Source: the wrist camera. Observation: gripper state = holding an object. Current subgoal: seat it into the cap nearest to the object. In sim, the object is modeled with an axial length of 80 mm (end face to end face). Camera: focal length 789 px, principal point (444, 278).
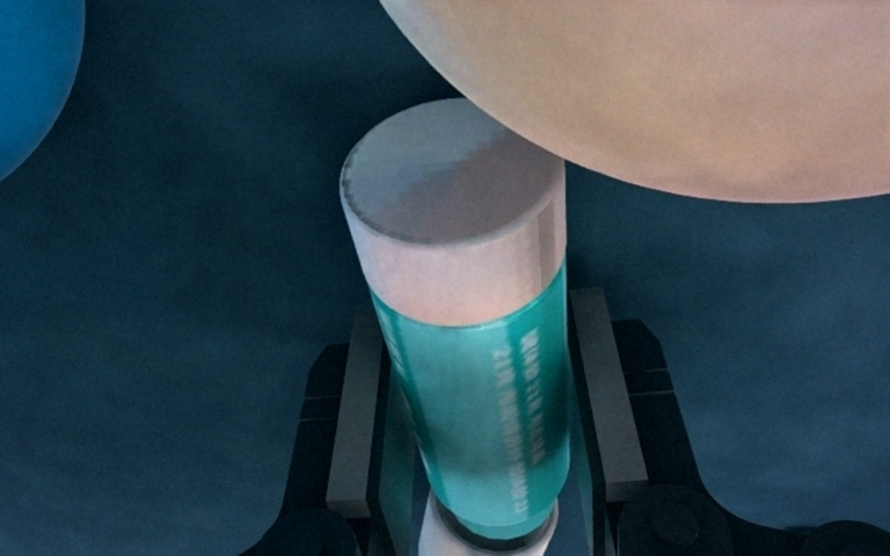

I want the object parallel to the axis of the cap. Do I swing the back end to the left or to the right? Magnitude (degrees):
right, 12°
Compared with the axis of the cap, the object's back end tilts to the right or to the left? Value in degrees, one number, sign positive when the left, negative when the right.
12
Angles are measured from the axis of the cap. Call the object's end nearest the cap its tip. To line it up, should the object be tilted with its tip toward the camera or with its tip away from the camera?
Tilt it 8° with its tip toward the camera.
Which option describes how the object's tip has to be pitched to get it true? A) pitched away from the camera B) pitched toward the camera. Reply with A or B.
B
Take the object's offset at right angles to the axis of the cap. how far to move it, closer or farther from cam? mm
farther, 2 mm
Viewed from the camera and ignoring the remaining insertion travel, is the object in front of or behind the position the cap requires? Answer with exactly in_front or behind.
in_front
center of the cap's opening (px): (495, 497)
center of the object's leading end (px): (501, 485)
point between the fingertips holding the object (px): (484, 367)
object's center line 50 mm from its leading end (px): (475, 323)
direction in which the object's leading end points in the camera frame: [0.13, 0.65, 0.75]
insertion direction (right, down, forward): [-0.12, 0.70, 0.71]
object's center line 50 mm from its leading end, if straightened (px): (561, 306)
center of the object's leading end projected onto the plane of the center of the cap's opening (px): (494, 508)
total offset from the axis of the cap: 0.2 cm
